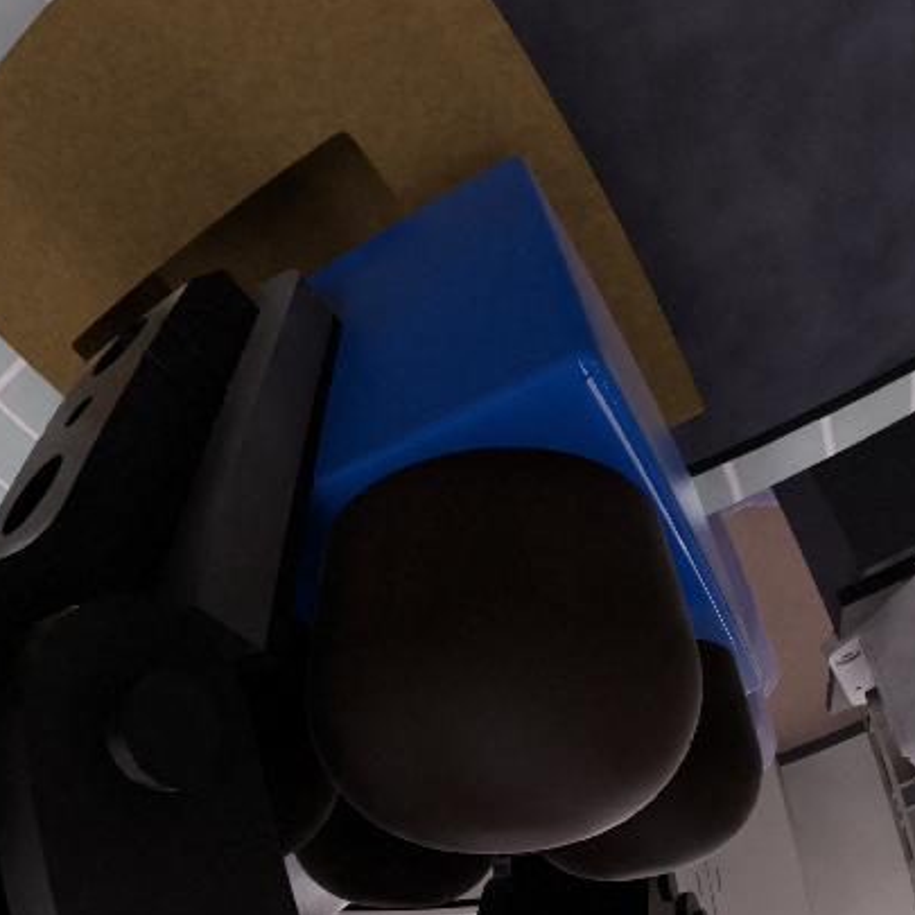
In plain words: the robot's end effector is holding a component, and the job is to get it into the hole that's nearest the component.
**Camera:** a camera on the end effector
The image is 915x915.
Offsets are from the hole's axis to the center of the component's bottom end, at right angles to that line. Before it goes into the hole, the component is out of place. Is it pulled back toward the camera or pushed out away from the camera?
Pulled back
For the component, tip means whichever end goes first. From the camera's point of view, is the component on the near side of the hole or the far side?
The near side.
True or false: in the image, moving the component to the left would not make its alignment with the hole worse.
True
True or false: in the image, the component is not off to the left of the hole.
True
